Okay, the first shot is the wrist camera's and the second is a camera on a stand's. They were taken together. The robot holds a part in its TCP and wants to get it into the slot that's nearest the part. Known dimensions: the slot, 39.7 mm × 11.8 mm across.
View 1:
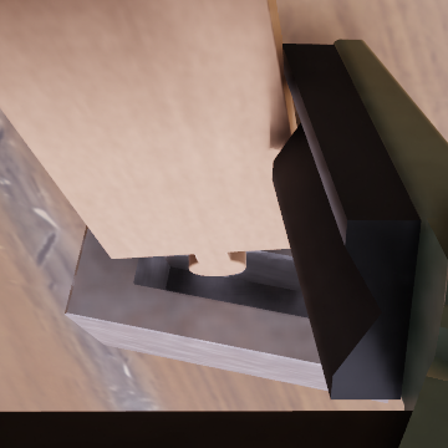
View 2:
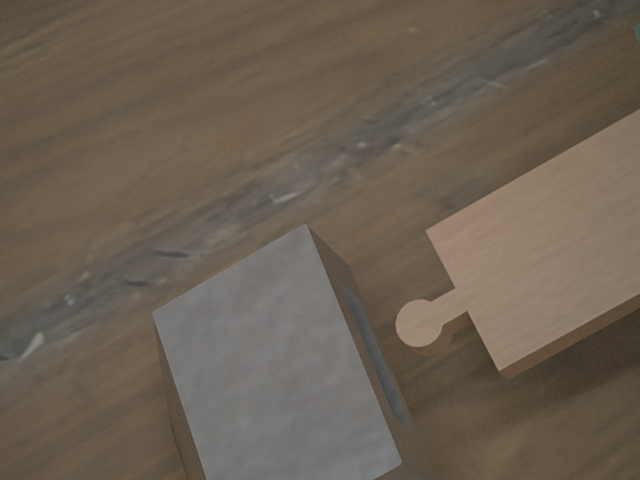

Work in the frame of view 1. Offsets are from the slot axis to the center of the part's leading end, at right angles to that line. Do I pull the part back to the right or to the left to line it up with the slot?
right

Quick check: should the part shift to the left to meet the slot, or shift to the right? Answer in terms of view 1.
It should shift to the right.

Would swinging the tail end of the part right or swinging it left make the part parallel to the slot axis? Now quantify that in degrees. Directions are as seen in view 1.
right, 1°

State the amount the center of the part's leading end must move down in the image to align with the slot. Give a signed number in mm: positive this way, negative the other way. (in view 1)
3.3

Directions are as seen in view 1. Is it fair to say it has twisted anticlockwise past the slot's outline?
Yes

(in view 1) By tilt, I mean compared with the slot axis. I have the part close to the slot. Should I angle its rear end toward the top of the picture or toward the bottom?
Bottom

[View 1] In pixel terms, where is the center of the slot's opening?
[230, 273]

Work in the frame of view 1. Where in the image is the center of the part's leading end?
[220, 250]

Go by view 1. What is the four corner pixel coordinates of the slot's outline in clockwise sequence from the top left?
[145, 229], [328, 263], [319, 320], [133, 284]

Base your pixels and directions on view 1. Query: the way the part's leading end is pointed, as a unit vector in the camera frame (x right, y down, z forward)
[0.14, 0.49, 0.86]

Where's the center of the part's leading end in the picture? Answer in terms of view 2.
[403, 339]

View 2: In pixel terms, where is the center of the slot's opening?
[375, 355]

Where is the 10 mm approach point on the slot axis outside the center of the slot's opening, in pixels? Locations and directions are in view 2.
[412, 335]

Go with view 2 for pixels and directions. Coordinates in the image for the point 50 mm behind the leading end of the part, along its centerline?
[590, 235]

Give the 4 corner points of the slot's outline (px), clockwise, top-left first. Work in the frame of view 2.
[338, 279], [359, 299], [414, 434], [393, 416]

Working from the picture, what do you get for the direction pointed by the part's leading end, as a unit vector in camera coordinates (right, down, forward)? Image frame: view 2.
[-0.86, 0.49, 0.14]

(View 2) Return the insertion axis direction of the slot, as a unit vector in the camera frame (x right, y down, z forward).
[-0.85, 0.49, 0.20]

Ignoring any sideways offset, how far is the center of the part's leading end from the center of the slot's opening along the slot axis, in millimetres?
7.0 mm

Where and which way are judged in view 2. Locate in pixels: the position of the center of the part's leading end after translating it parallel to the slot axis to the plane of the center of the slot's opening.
[378, 353]

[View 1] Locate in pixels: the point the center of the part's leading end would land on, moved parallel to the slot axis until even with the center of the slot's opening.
[223, 257]

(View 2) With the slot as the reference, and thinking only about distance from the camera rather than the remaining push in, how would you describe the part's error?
Further from the camera than the target
